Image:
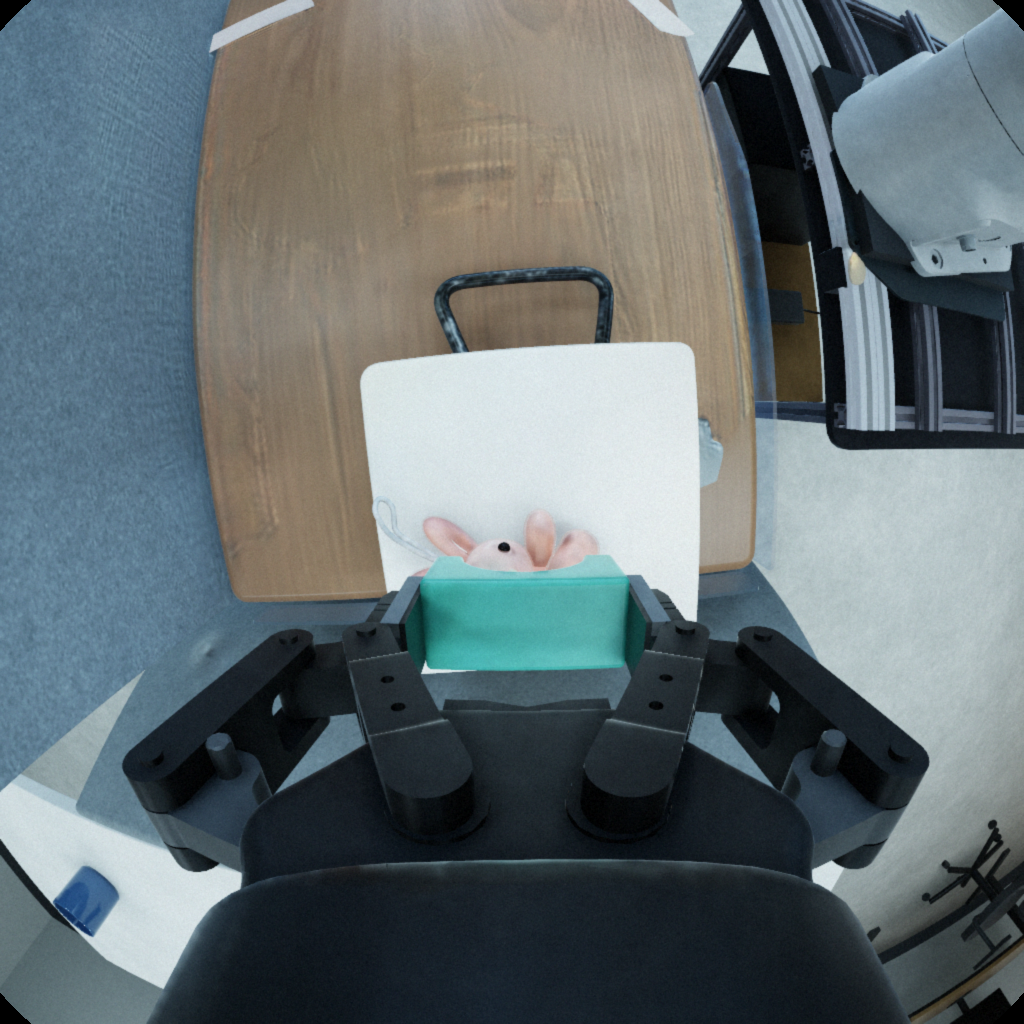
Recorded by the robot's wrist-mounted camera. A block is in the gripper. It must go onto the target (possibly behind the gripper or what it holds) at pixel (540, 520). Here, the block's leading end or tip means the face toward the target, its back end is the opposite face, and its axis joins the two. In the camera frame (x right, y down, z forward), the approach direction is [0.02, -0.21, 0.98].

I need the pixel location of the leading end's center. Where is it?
[524, 595]
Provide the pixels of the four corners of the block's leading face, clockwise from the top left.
[436, 555], [611, 553], [608, 631], [440, 633]
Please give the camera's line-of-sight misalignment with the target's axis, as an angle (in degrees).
13 deg
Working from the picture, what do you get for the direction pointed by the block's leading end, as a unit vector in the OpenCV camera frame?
[0.01, -0.15, 0.99]
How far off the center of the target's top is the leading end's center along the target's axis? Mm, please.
Hard to tell from nearly end-on: probably 35 to 57 mm. A side view would settle it.
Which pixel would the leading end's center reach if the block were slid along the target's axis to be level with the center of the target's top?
[523, 551]
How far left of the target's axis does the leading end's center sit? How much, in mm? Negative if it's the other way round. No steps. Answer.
9
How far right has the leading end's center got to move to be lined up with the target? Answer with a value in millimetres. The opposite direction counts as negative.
9
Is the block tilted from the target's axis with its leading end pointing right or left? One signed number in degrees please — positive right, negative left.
0
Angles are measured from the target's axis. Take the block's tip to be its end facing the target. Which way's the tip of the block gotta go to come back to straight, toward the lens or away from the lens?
Toward
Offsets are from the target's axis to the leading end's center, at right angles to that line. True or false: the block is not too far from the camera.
False
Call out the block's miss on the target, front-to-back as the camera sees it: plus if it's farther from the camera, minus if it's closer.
+14 mm
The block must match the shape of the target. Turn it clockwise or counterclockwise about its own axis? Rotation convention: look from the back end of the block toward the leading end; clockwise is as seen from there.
counterclockwise
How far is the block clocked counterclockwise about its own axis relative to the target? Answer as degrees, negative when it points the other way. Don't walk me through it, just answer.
-4
